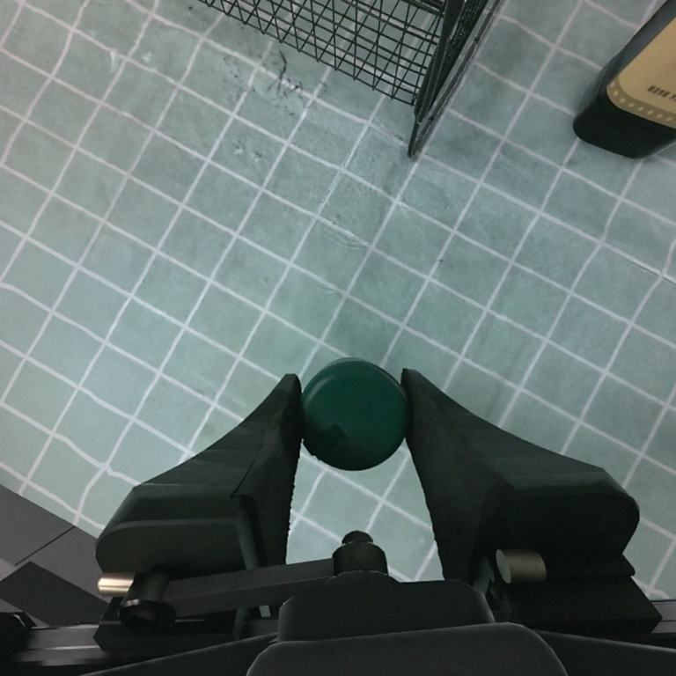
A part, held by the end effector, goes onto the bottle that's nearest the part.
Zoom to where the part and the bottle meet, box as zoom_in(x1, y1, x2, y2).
zoom_in(230, 260, 490, 520)
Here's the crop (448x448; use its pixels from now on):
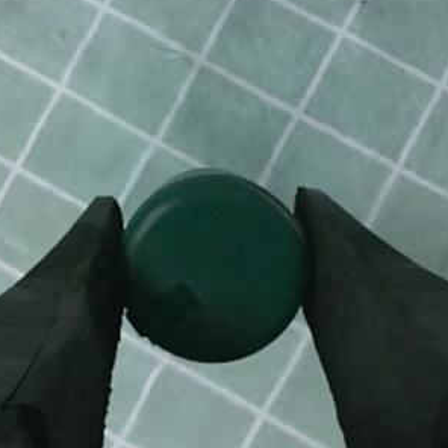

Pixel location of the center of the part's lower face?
(208, 238)

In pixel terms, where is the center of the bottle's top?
(201, 298)

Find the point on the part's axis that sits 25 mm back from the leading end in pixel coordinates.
(210, 280)

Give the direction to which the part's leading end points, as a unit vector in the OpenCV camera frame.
[0.02, -0.11, 0.99]

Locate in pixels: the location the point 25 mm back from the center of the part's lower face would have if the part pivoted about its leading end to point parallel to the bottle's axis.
(209, 261)

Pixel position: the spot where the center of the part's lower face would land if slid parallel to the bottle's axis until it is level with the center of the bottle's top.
(208, 236)

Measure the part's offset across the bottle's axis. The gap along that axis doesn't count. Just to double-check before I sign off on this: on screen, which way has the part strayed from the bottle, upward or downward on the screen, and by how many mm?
Upward, 14.4 mm

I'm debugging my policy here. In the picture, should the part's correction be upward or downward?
Downward

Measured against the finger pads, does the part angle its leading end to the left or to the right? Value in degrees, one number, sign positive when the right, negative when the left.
1.3

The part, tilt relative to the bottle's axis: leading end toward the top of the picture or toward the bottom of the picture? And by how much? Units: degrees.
Up, 7.9 deg

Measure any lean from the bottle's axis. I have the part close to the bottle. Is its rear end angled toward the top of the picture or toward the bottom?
Bottom
